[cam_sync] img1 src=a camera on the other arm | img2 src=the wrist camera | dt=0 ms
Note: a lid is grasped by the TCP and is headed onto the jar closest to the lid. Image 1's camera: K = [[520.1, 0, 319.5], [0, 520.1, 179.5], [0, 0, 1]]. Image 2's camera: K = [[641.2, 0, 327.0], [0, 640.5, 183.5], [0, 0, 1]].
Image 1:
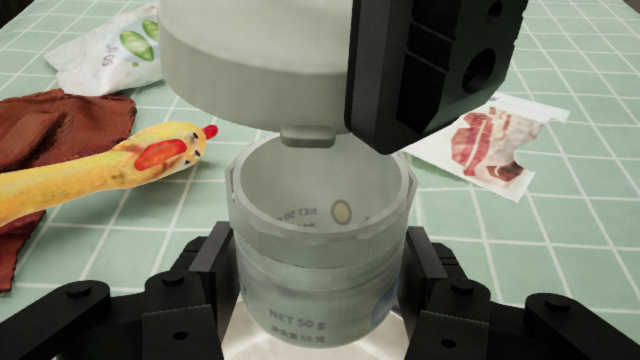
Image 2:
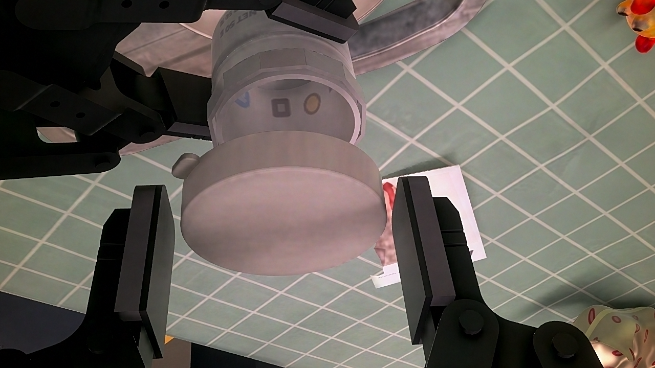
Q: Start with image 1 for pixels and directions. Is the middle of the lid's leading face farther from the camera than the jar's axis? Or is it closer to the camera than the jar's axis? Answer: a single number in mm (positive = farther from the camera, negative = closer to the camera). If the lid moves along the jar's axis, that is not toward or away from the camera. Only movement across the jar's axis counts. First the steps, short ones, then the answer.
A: Image 1: leading end at [296, 71], jar at [321, 171]
Image 2: leading end at [277, 191], jar at [289, 131]
Let g be the gap along the axis, d the offset away from image 1's camera, and s the offset to the right in image 1
s ≈ -5.9 mm
In image 1 it looks 20.1 mm out along the axis: 0.79 g + 0.61 d + 0.02 s = 20.1
In image 2 it looks -4.8 mm across the axis (right is positive): 0.76 d - 0.65 s = -4.8
Solving: g = 34.4 mm, d = -11.4 mm
=> -11.4
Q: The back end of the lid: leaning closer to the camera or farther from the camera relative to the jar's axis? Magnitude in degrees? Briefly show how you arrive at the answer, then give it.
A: If it were straight, the lid would be seen about 63° from end-on
It's seen about 65° from end-on
Its back end leans 65 - 63 = 2° farther from the camera, so its leading end points closer to the camera
=> Farther, 2 deg
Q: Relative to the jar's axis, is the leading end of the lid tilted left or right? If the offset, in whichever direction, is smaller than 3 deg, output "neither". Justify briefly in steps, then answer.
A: Leading end at [296, 71]
10 mm back along its center line: [300, 23]
If it were straight, that would be at [295, 23]
The difference has a component of 5.0 px right
At about 5.26 px/mm, that's 5.0 / 5.26 = 1.0 mm
Its back end leans asin(1.0 / 10) = 6° that way, so its leading end points left
=> Left
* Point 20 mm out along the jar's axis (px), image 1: [323, 104]
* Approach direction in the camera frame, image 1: [-0.02, 0.78, 0.62]
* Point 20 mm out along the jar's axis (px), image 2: [293, 178]
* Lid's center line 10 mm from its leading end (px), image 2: [278, 223]
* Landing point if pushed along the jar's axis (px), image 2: [270, 104]
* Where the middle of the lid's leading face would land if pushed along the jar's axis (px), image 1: [297, 200]
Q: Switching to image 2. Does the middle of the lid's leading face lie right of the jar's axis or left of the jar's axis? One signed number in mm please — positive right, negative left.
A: -5.0
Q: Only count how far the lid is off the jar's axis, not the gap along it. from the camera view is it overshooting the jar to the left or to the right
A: to the left
